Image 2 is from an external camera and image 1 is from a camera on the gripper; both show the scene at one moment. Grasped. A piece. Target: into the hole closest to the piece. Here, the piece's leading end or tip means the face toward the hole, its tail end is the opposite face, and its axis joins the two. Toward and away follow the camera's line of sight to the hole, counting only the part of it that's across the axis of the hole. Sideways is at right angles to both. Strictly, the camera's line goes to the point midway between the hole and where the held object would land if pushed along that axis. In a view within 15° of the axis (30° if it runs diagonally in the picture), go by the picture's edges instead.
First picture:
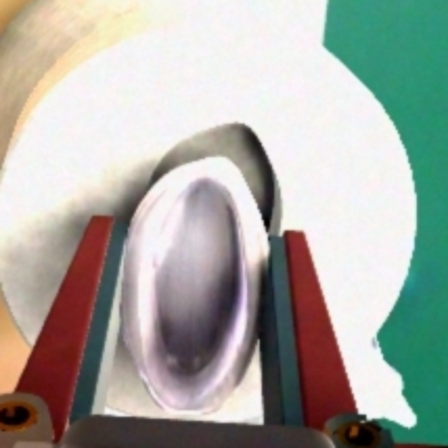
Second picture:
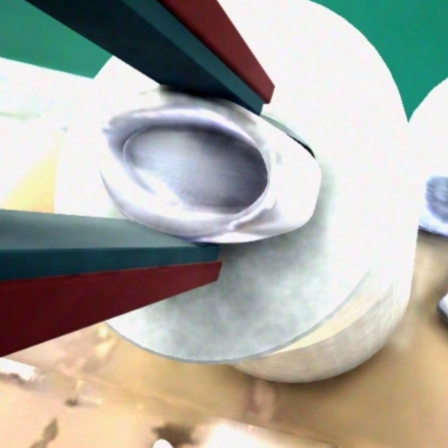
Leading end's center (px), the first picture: [195, 267]
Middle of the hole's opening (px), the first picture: [210, 233]
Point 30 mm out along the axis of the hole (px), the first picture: [226, 293]
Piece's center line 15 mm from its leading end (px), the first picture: [194, 290]
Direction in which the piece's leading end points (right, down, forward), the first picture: [-0.08, -0.11, 0.99]
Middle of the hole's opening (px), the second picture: [214, 162]
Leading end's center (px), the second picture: [222, 176]
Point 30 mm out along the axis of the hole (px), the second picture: [129, 112]
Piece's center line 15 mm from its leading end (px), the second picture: [175, 160]
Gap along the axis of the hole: 4.6 mm
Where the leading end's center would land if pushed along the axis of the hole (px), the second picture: [231, 181]
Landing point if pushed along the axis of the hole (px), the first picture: [193, 259]

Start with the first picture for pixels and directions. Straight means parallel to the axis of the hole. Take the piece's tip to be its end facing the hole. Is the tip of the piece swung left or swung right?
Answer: It's swung right.

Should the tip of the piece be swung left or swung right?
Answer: It should be swung left.

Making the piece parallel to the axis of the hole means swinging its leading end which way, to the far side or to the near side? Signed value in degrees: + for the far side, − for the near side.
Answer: -7.6

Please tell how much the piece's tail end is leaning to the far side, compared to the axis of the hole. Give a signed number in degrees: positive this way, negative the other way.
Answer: -7.6

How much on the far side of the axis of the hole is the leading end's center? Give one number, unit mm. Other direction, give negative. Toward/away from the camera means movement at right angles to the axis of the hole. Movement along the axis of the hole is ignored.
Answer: +4.6

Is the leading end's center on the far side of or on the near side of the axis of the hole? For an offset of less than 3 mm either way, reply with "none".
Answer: Far side

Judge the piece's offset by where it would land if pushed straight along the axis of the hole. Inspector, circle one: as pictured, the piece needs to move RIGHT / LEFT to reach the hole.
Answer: Right

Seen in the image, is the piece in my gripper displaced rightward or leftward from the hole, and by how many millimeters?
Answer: Leftward, 4.7 mm

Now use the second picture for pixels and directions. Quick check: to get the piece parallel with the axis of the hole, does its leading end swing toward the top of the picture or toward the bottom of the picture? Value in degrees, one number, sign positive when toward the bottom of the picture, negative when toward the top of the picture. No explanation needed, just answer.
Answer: +6.9
